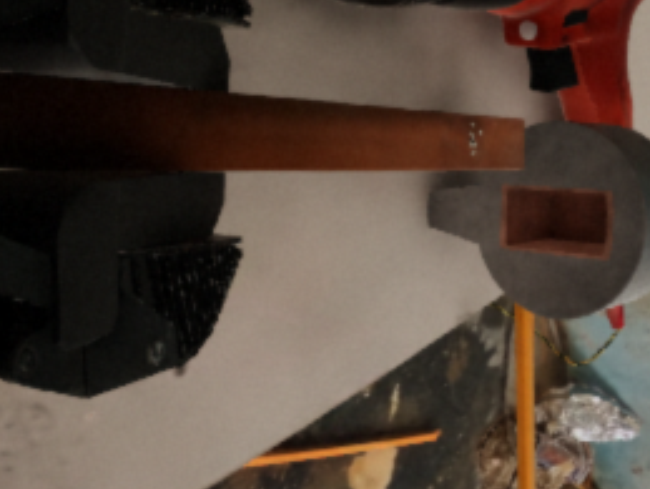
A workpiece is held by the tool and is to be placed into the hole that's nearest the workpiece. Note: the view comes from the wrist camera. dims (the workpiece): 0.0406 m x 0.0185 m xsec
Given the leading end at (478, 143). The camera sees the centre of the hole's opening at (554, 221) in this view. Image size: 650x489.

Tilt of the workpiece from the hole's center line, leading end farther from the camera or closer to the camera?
farther
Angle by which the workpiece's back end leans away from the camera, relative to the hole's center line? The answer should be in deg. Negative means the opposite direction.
-3
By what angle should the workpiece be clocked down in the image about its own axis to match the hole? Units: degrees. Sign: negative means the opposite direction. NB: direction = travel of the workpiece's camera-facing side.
0
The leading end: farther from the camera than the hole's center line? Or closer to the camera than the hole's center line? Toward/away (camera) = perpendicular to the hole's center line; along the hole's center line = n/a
farther
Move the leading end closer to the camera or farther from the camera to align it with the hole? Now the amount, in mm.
16 mm closer
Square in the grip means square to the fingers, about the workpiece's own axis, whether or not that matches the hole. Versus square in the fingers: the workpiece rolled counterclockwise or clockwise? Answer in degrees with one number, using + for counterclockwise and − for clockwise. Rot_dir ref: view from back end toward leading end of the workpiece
0
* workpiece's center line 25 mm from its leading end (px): (438, 141)
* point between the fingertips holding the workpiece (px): (210, 131)
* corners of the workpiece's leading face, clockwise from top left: (436, 117), (525, 118), (523, 169), (434, 165)
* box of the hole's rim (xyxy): [505, 187, 607, 256]
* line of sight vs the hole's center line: 32°
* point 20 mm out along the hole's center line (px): (526, 224)
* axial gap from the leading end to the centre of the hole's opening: 26 mm
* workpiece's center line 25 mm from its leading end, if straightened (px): (435, 141)
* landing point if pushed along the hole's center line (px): (517, 144)
